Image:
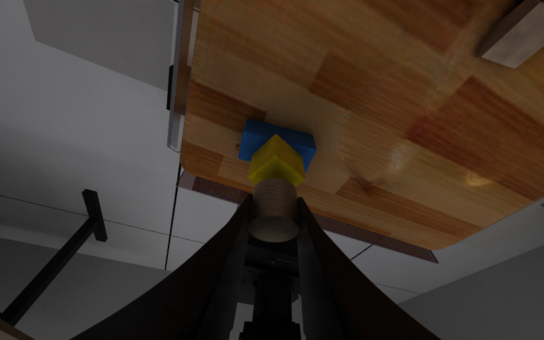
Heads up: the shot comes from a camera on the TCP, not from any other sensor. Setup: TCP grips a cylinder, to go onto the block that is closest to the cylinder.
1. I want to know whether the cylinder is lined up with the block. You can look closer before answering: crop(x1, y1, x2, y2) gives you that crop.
crop(210, 120, 350, 260)
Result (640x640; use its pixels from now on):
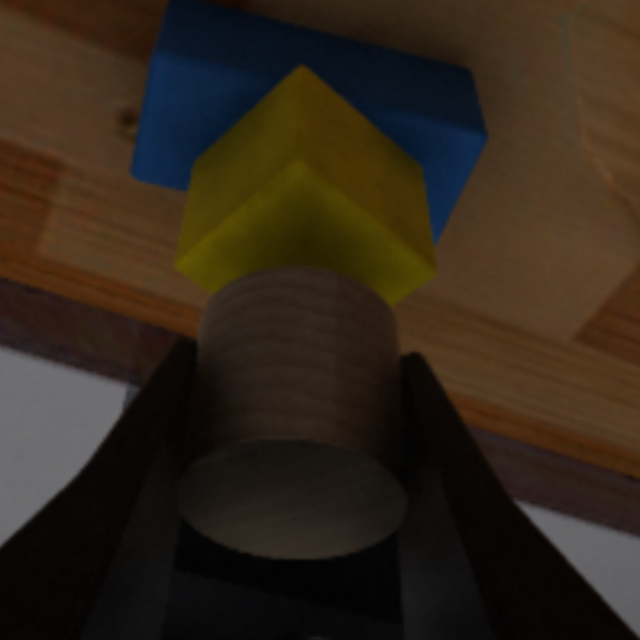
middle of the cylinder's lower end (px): (298, 333)
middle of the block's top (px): (305, 273)
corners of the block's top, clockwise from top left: (169, 269), (298, 160), (442, 276), (310, 365)
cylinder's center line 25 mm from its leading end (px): (292, 478)
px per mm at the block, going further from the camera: 4.5
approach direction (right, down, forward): [0.03, -0.63, 0.77]
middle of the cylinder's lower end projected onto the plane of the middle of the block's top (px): (300, 272)

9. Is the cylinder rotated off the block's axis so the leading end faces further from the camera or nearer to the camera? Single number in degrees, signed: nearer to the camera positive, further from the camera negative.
+4

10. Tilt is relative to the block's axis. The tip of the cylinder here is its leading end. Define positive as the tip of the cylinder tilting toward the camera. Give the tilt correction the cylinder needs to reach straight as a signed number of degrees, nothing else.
-4
